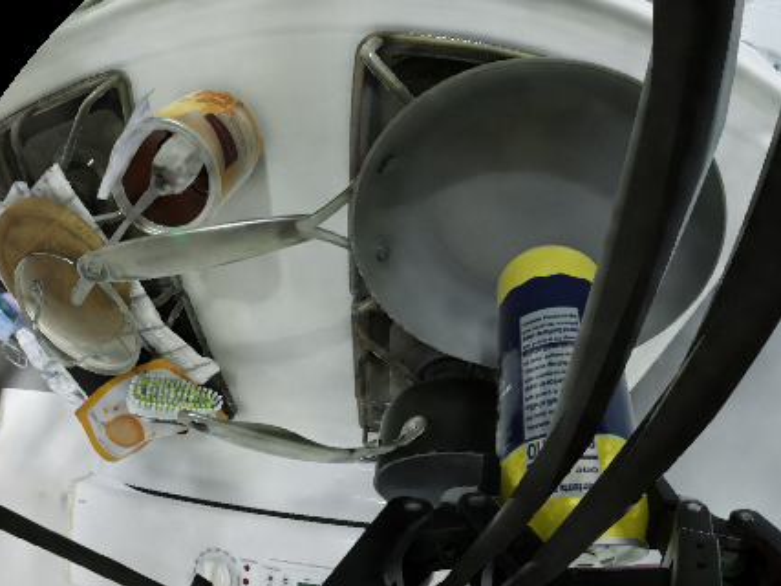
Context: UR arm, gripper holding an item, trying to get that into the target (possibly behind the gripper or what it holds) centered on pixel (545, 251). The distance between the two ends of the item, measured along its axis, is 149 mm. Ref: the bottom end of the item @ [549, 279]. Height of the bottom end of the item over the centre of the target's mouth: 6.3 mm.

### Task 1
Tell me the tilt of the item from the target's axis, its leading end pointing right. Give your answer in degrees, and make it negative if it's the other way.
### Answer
1

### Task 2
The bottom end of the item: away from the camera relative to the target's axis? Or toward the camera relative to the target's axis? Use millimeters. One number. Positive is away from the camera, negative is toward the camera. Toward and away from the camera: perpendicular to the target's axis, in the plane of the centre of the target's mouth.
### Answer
15

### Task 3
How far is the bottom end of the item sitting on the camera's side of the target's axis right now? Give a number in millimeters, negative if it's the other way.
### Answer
-15

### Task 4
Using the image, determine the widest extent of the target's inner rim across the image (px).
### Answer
368 px

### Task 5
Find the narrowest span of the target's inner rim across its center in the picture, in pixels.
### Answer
303 px

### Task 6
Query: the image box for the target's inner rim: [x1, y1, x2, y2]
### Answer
[354, 63, 722, 368]

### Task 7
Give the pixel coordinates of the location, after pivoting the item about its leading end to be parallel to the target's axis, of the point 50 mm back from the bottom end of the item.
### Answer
[559, 345]

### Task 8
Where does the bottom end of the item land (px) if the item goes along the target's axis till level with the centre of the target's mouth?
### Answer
[548, 272]
